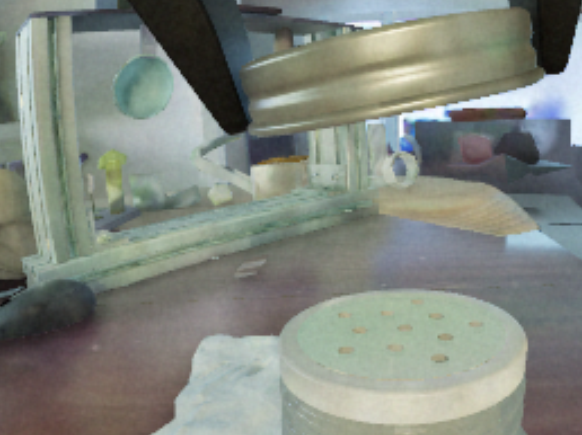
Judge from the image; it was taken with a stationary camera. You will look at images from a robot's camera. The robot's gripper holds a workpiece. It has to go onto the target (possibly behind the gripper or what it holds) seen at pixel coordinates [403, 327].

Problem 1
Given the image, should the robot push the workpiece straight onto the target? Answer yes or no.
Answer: No. Swing the workpiece's upper end 10 degrees right and 8 degrees farther from the camera, pivoting on its lower end. Shift the workpiece 5 mm closer to the camera. Then guide it straight on.
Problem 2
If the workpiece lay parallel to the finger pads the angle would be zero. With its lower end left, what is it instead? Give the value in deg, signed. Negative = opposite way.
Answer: -1
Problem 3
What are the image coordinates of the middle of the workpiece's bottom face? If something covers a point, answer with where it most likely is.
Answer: [396, 98]
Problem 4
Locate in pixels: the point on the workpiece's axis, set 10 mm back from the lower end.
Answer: [382, 35]
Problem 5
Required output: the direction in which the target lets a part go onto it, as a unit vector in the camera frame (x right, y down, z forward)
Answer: [0.03, 0.94, 0.35]
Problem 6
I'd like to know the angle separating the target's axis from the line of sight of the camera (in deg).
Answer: 67 degrees
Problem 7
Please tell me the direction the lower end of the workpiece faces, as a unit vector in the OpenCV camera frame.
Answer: [0.21, 0.86, 0.46]
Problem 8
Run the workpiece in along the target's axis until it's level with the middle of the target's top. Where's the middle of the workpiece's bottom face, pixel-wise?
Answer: [400, 315]
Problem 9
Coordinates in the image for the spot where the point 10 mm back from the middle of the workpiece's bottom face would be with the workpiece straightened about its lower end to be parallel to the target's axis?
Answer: [394, 34]
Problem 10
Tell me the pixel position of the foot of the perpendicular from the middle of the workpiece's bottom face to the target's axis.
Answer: [398, 97]
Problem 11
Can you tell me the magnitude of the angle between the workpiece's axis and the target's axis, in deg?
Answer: 13 degrees
